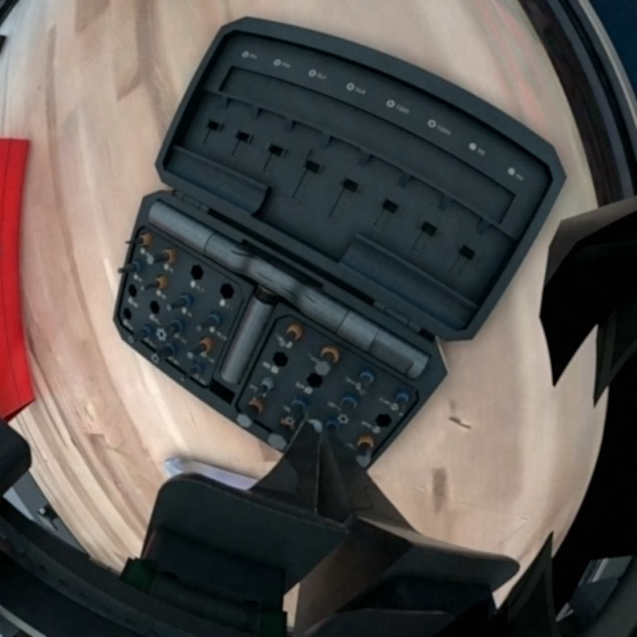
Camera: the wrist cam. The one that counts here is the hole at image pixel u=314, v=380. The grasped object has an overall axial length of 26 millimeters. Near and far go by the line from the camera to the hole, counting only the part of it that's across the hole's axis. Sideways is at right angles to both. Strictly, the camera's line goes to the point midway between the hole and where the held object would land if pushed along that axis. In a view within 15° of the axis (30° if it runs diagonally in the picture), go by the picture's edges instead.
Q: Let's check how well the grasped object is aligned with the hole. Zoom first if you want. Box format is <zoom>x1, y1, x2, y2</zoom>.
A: <zoom>290, 350, 390, 450</zoom>
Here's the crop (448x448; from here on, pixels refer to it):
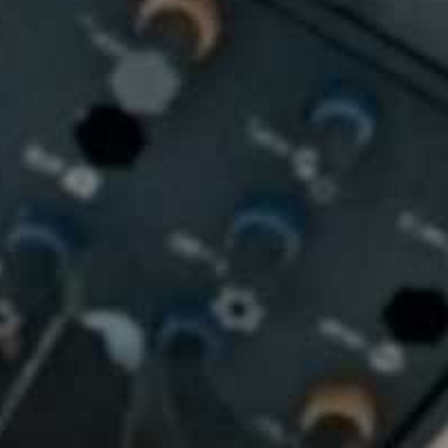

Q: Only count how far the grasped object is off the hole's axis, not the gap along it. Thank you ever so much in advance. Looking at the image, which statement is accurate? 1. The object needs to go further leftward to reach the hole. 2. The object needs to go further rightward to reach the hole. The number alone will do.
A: 1

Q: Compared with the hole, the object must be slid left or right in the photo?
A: Left

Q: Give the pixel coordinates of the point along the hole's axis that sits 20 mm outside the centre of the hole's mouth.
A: (49, 238)

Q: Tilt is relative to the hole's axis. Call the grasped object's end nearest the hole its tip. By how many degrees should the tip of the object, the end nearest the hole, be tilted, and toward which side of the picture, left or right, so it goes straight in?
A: 15° to the right

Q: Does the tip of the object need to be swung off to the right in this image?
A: Yes.

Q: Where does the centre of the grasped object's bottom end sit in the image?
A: (107, 272)

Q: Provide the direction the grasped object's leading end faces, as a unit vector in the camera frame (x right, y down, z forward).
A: [0.01, -0.36, 0.93]

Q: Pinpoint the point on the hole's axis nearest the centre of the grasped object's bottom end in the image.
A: (57, 223)

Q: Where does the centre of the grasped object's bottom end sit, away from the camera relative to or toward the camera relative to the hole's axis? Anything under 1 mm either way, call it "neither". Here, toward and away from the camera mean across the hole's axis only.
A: Away

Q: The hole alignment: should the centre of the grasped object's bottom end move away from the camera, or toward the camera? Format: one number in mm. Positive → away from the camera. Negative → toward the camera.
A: -2.0

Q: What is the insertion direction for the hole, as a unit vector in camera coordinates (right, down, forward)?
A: [0.26, -0.27, 0.93]

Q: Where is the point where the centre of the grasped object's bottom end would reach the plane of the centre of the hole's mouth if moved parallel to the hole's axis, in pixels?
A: (154, 181)

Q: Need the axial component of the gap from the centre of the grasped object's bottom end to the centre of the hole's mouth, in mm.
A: 17.4

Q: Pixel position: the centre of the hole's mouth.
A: (110, 137)
